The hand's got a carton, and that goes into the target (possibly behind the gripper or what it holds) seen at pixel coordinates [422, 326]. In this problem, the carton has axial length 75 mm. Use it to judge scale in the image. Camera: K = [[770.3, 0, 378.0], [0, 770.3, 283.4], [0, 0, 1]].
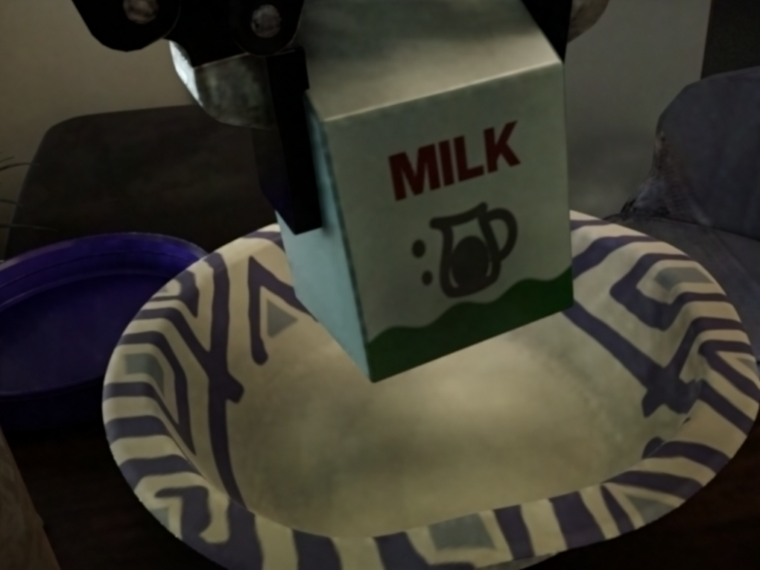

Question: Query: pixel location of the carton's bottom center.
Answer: (426, 305)
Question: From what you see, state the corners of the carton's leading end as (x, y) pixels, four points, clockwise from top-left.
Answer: (296, 300), (465, 243), (577, 311), (373, 390)
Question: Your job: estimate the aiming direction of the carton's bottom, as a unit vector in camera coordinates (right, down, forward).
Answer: [0.16, 0.88, 0.44]
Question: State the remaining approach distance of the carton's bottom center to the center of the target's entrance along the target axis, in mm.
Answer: 5 mm
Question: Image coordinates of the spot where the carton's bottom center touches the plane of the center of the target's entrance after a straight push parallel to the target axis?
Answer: (427, 321)
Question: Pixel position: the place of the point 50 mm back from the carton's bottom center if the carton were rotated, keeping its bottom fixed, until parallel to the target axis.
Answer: (415, 102)
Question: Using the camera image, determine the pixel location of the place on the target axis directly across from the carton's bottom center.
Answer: (421, 310)
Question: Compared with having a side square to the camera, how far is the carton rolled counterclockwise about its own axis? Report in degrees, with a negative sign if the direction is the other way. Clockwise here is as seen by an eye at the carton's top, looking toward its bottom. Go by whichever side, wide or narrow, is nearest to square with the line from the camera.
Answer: +23
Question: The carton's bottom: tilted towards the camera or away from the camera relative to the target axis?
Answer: towards
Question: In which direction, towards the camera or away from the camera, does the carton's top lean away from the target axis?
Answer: away
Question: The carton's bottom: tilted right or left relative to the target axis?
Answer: right
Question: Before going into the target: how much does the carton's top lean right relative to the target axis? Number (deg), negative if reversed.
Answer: -5
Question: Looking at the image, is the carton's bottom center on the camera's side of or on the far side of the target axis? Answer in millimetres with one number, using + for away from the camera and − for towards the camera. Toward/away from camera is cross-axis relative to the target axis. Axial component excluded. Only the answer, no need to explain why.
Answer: +2
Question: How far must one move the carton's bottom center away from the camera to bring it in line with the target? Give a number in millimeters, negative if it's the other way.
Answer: -2
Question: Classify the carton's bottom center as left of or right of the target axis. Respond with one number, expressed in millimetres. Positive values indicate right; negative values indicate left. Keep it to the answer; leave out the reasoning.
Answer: +1
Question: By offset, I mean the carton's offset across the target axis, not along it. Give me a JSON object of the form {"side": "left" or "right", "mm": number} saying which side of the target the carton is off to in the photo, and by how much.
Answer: {"side": "right", "mm": 1}
